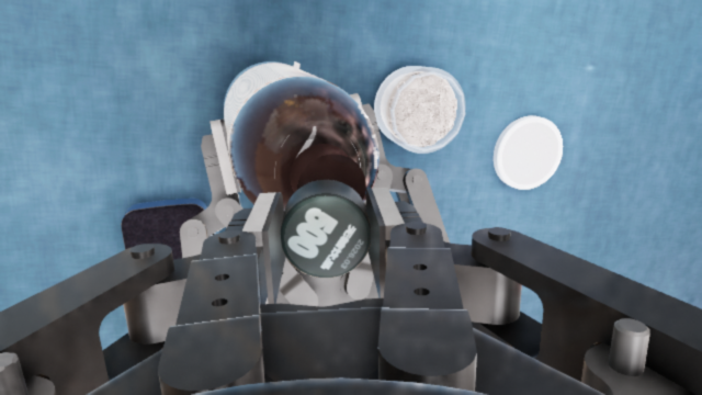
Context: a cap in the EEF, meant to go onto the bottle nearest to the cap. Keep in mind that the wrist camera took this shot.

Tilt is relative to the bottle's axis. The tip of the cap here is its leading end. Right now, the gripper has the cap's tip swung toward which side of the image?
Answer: Right
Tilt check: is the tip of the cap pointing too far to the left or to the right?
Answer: right
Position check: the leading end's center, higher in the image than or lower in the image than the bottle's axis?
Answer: lower
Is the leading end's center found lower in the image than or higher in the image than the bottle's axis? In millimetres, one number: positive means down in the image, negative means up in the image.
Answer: 9
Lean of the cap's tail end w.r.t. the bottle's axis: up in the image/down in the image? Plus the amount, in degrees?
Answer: down, 1 degree
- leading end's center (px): (325, 219)
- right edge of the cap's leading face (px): (367, 219)
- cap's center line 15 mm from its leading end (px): (326, 237)
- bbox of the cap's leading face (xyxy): [283, 179, 367, 257]
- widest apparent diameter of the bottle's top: 71 px
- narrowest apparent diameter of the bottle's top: 66 px
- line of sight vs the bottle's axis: 21 degrees
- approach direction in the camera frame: [-0.26, -0.30, 0.92]
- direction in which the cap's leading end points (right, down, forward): [-0.05, -0.32, 0.94]
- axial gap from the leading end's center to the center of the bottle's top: 5 mm
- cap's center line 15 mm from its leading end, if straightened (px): (336, 236)
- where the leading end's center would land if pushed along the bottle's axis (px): (322, 214)
